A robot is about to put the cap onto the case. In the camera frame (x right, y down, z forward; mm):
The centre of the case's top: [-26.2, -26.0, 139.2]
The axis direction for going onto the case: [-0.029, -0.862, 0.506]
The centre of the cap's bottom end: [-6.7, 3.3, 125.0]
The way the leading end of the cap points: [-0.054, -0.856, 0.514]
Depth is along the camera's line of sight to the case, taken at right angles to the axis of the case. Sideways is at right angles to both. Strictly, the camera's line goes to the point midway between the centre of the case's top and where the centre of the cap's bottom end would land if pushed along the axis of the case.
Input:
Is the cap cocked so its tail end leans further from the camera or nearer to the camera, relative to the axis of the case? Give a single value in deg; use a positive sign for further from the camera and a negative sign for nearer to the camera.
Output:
-1
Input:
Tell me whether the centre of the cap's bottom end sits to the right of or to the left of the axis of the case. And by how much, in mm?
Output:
18.8 mm right
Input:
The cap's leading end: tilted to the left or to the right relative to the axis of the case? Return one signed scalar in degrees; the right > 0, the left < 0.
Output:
-1
